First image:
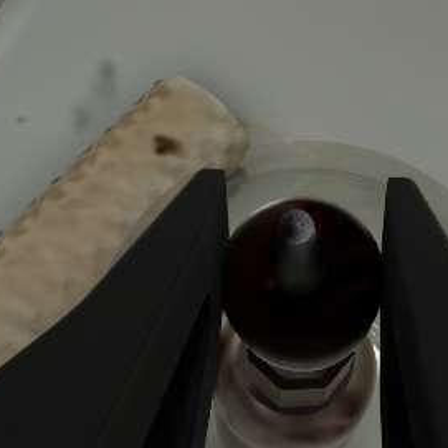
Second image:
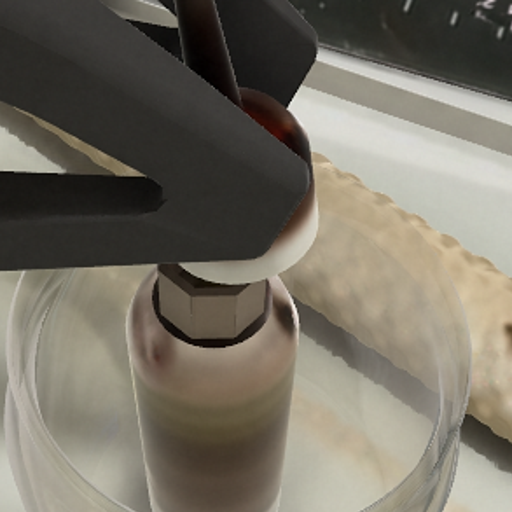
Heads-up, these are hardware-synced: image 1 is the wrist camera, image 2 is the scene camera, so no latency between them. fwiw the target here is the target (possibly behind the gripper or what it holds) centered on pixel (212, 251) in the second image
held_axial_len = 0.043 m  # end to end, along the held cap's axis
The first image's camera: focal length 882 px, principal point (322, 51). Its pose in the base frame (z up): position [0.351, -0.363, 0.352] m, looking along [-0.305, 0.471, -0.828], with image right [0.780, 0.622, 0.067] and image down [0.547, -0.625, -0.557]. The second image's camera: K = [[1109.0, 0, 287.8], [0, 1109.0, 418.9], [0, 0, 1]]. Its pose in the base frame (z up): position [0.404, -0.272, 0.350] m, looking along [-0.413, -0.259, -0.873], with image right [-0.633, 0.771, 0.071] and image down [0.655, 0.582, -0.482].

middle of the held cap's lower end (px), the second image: (243, 230)
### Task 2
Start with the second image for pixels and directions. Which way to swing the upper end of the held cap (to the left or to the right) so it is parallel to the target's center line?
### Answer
right
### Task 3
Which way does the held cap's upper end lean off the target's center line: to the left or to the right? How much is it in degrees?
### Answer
10° left
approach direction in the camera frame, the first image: [-0.07, 0.56, 0.83]
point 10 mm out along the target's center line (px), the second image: (213, 203)
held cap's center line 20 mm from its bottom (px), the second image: (218, 114)
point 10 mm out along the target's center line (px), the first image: (304, 311)
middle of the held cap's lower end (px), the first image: (303, 293)
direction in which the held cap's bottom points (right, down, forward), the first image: [0.00, 0.40, 0.92]
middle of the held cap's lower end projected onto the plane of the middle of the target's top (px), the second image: (241, 253)
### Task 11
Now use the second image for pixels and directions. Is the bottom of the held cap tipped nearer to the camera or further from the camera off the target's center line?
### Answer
nearer
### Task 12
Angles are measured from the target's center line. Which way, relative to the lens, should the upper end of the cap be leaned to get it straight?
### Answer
Toward the lens
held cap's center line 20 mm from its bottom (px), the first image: (300, 268)
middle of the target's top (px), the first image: (300, 333)
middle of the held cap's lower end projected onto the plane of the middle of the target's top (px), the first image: (301, 305)
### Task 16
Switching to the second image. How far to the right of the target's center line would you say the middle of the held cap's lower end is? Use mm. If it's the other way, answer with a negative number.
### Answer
4
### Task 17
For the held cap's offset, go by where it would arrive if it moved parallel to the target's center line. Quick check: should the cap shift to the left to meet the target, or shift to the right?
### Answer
It should shift to the left.
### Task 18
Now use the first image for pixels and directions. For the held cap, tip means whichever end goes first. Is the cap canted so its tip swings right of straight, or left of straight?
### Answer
Right
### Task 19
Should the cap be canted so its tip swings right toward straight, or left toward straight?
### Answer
Left
